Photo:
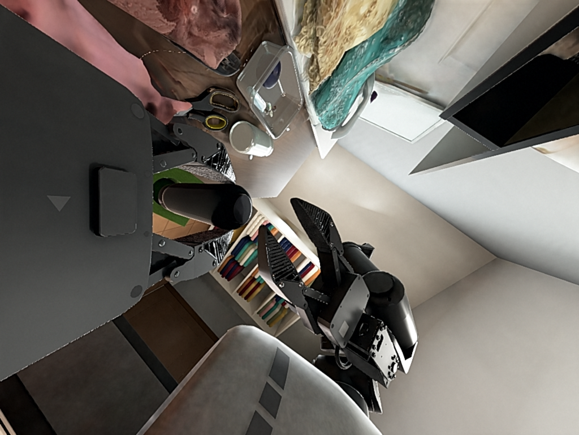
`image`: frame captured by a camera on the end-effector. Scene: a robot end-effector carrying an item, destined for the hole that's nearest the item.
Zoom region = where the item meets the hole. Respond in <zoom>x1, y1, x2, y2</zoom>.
<zoom>110, 130, 260, 280</zoom>
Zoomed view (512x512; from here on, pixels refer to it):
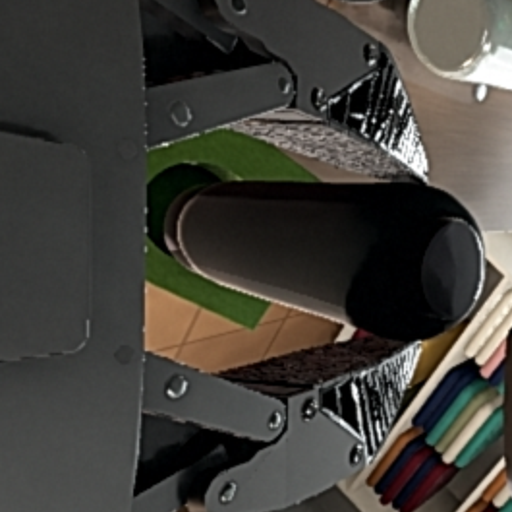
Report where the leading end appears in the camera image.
(215, 229)
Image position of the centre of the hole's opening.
(203, 214)
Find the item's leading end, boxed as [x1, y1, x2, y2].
[162, 183, 261, 275]
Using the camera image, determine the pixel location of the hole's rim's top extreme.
(195, 161)
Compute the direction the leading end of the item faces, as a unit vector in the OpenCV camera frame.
[-0.87, -0.15, 0.48]
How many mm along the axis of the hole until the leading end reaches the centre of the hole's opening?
Can't tell exactly from nearly end-on: probably 1 to 32 mm. A side view would settle it.
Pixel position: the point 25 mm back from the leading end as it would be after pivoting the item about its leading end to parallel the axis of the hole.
(236, 234)
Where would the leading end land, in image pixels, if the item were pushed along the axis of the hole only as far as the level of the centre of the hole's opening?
(200, 226)
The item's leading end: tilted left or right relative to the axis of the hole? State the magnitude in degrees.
11° left
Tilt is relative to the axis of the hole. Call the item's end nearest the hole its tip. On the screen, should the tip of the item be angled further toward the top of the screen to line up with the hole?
No
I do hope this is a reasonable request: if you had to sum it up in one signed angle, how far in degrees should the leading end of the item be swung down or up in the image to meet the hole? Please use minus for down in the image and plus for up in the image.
-2°
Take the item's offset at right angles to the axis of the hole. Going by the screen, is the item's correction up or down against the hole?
The correction is up on the screen.
